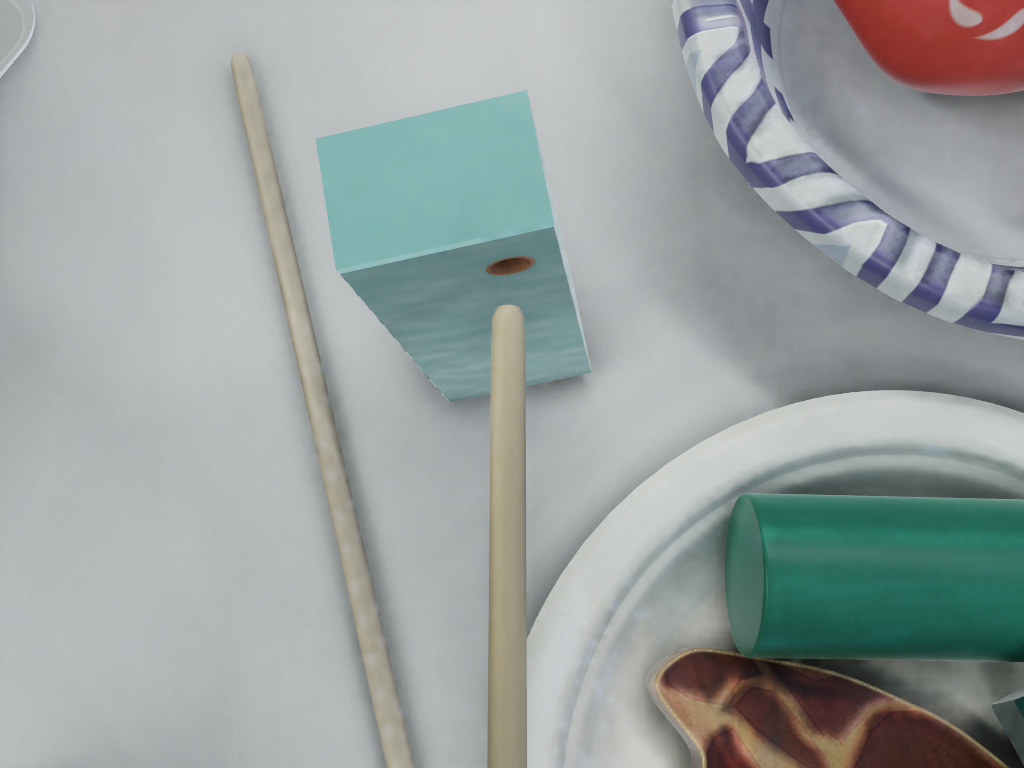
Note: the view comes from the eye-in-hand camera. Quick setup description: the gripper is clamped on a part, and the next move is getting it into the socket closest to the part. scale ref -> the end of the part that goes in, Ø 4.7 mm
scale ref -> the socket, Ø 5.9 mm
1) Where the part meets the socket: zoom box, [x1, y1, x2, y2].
[330, 210, 630, 510]
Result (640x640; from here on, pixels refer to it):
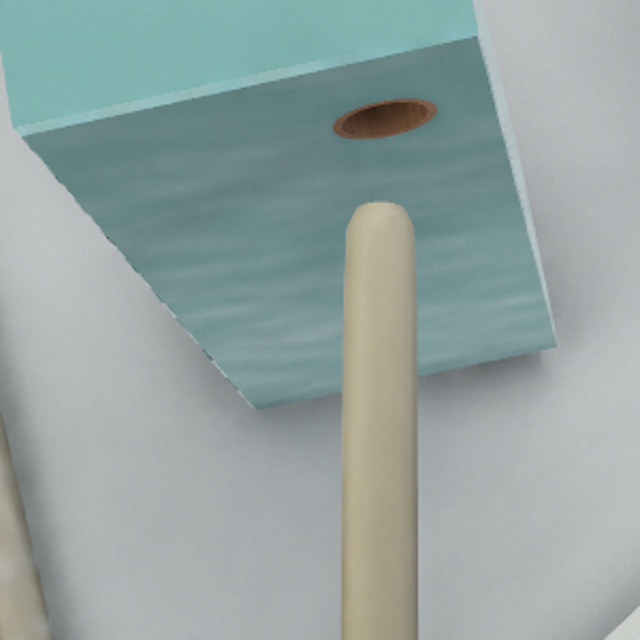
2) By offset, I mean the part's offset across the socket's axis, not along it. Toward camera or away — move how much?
2.9 mm away from the camera.
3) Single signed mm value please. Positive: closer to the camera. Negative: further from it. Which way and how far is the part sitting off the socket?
2.9
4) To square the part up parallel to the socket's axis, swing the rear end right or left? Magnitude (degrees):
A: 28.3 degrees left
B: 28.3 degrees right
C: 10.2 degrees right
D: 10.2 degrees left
C
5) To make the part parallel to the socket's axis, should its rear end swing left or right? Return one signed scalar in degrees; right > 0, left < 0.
10.2
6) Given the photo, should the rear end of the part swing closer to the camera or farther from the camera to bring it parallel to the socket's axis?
Farther
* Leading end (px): [380, 211]
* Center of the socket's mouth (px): [384, 119]
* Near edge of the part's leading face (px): [378, 198]
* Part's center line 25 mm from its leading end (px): [379, 583]
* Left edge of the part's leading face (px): [346, 212]
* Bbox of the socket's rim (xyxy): [341, 102, 428, 136]
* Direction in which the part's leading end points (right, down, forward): [0.00, -0.95, 0.32]
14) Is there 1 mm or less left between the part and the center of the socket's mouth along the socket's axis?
No
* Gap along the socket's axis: 7.3 mm
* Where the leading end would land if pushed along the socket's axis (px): [360, 108]
